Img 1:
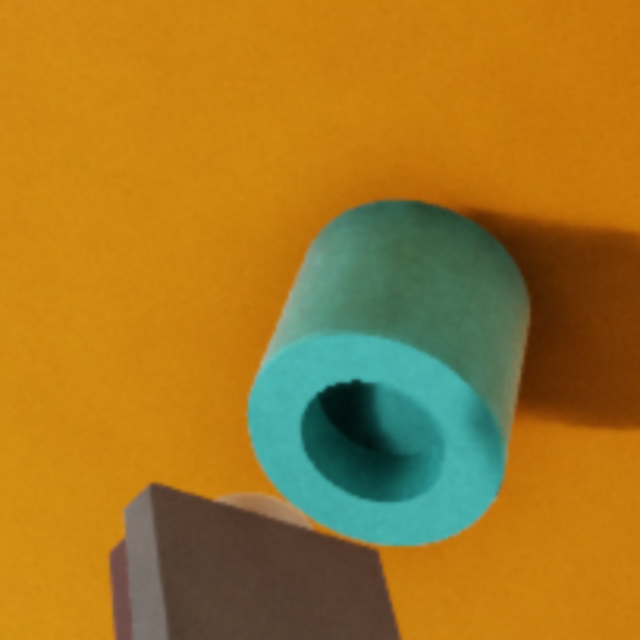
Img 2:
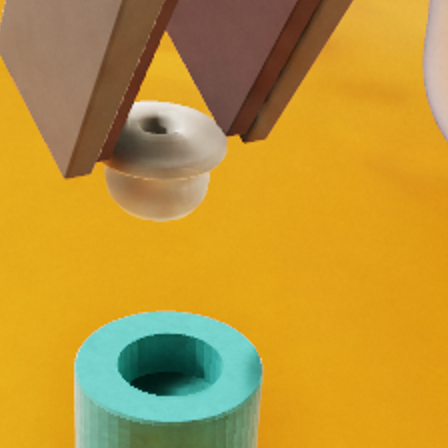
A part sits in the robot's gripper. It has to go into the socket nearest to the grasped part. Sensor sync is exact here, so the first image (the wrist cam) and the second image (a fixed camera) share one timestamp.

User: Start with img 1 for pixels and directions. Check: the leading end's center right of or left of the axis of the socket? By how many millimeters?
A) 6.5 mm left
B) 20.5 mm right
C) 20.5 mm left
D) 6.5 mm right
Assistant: A
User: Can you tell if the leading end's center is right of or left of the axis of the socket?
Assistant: left
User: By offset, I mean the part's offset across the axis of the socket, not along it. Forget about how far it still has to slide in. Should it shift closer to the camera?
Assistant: No
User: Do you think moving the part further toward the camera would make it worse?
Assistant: Yes
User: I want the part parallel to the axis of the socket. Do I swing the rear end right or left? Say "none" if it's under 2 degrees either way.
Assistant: none
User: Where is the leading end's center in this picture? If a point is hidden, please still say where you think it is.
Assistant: (262, 541)
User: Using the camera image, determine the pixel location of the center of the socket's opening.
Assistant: (372, 442)
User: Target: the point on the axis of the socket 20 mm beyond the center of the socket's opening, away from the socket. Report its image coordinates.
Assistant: (328, 598)
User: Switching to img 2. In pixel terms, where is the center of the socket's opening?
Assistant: (170, 363)
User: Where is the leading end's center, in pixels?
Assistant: (156, 201)
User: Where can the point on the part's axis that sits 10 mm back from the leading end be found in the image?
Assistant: (158, 134)
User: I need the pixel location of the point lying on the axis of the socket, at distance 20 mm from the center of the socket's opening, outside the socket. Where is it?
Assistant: (174, 243)
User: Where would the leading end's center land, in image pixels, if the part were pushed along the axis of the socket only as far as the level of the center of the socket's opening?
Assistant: (153, 329)
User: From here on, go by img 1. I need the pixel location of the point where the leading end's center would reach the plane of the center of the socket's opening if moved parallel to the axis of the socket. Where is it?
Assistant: (319, 380)
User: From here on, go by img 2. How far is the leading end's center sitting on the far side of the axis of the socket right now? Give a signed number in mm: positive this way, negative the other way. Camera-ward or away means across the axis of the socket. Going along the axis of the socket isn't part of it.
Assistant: 7.7
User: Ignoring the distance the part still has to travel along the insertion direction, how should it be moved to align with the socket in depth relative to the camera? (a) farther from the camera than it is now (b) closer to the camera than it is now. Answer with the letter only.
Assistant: b
